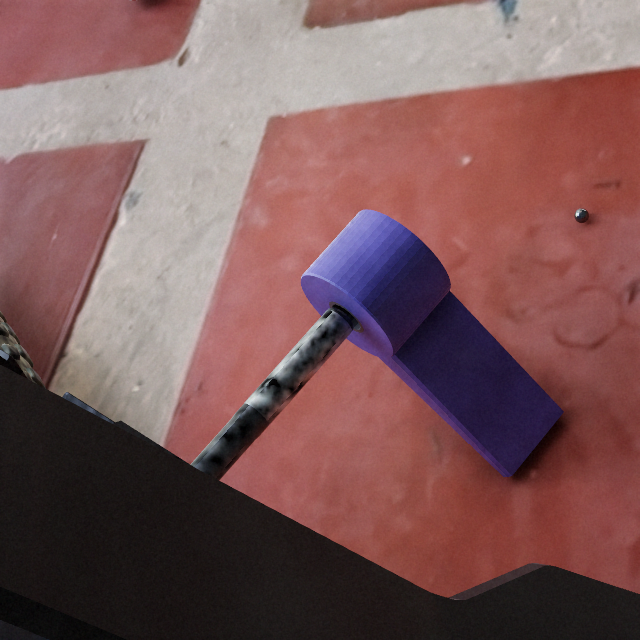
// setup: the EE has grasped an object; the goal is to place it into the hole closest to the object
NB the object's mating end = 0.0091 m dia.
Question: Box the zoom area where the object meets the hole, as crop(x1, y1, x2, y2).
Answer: crop(240, 270, 380, 410)
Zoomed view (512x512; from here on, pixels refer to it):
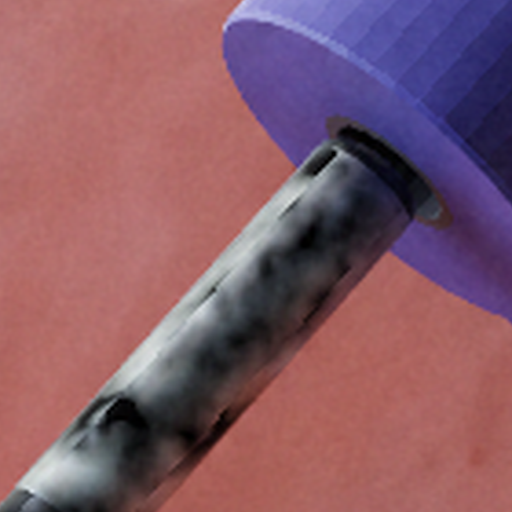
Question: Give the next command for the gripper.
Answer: Shift the object 0.7 mm right and 2.1 mm away from the camera. Then guide it straight in.
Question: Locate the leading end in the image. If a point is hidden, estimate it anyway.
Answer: (377, 171)
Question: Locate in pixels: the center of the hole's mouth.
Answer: (389, 172)
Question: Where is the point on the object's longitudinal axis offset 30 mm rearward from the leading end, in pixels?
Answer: (124, 455)
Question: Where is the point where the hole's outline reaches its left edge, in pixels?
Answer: (338, 127)
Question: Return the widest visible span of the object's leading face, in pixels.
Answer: 120 px
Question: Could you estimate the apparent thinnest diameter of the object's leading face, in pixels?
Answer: 35 px
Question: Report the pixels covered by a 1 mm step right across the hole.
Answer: 13.0
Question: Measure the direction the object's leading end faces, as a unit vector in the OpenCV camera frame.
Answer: [0.64, -0.71, 0.29]
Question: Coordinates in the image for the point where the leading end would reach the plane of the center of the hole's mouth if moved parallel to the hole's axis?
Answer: (386, 160)
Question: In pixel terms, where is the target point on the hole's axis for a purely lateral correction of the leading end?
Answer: (379, 183)
